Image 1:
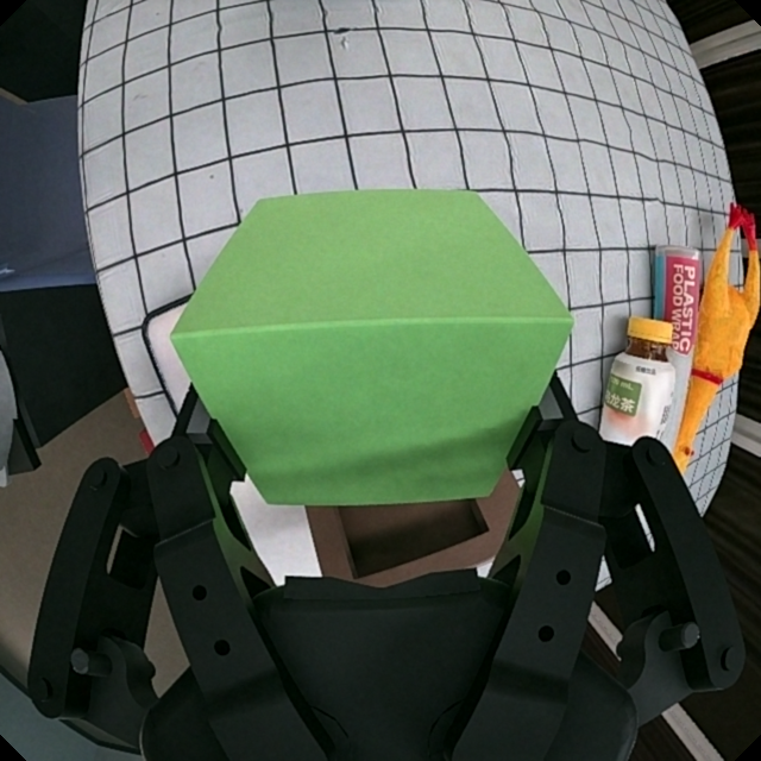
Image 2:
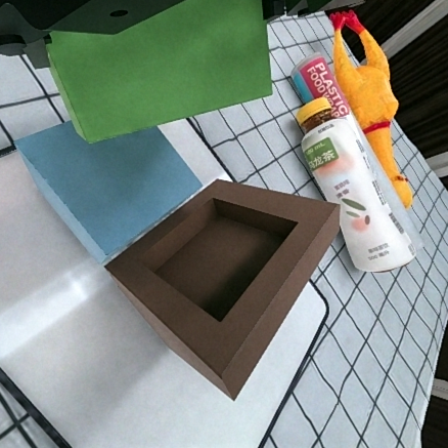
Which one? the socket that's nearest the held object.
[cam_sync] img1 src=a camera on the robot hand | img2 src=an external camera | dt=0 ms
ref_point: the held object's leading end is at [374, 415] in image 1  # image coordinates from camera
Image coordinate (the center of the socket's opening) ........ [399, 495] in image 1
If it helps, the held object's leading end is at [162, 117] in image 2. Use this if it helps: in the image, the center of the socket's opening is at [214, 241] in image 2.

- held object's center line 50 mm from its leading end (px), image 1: [369, 301]
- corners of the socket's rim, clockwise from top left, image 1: [320, 459], [438, 419], [490, 530], [353, 580]
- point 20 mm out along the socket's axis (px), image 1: [397, 482]
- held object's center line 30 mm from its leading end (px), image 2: [141, 42]
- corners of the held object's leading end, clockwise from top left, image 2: [77, 134], [195, 104], [274, 94], [89, 147]
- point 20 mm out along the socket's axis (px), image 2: [206, 217]
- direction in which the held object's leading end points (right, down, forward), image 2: [0.20, 0.88, 0.43]
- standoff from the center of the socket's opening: 79.5 mm
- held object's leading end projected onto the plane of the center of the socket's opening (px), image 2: [208, 241]
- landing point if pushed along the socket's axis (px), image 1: [394, 490]
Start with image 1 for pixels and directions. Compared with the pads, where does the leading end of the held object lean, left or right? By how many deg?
right, 0.1°
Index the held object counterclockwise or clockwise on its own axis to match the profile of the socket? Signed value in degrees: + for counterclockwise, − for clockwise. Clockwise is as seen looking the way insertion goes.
14.7
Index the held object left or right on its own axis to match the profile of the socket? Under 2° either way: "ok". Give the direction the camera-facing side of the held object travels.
right
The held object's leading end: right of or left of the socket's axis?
left
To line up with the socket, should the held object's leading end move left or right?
right
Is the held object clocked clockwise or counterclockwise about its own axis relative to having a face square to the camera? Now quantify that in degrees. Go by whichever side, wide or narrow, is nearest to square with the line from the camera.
clockwise, 0.1°
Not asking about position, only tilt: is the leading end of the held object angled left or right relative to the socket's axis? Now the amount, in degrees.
left, 7.0°
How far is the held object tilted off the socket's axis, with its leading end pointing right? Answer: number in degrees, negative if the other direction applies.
-7.0
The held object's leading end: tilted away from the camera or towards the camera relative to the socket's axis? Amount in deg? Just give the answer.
towards, 3.8°
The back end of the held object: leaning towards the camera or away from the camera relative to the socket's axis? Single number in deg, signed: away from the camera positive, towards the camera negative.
3.8
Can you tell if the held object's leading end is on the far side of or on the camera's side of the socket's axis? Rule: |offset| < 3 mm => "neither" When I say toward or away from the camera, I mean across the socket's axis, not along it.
far side
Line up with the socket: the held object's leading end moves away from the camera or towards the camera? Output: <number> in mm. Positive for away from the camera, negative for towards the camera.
-3.9
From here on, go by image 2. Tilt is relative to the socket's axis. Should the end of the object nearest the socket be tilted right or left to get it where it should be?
right
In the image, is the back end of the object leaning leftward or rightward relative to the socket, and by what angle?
Rightward, 4.4°
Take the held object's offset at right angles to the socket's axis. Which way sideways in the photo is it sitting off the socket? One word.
left
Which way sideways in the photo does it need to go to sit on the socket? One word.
right
